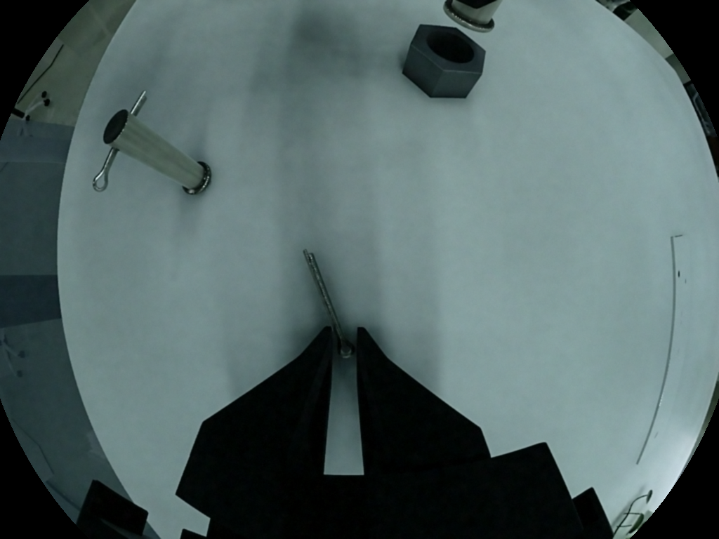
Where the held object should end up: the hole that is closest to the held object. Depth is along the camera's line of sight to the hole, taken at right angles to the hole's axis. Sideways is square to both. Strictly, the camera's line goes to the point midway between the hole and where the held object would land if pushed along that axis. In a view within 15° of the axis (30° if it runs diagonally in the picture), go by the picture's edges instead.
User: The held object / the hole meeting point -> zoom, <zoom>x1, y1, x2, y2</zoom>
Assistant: <zoom>390, 0, 500, 110</zoom>
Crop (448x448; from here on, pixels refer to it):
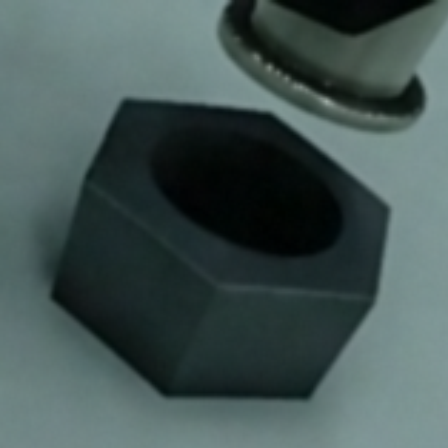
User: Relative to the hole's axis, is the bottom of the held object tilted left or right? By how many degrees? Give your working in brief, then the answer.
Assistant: Bottom at (318, 68)
10 mm back along its center line: (349, 12)
If it were straight, that would be at (346, 11)
The difference has a component of 2.7 px right
At about 8.99 px/mm, that's 2.7 / 8.99 = 0.3 mm
Its tail end leans asin(0.3 / 10) = 2° that way, so its bottom points left
Answer: 2° left
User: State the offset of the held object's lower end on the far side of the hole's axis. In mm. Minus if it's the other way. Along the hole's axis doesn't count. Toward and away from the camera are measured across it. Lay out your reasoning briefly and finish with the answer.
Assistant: Bottom at (318, 68), hole at (248, 188)
Gap along the axis ≈ 20.6 mm
Pushed straight in, it lands at (266, 175)
Its miss has a component of 18.6 px away from the camera
Scale that way ≈ 3.87 px/mm
Offset = 18.6 / 3.87 = 4.8 mm
Answer: 4.8
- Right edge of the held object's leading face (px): (416, 120)
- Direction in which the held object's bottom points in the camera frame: [-0.07, 0.00, 1.00]
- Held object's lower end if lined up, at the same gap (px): (300, 78)
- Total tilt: 2°
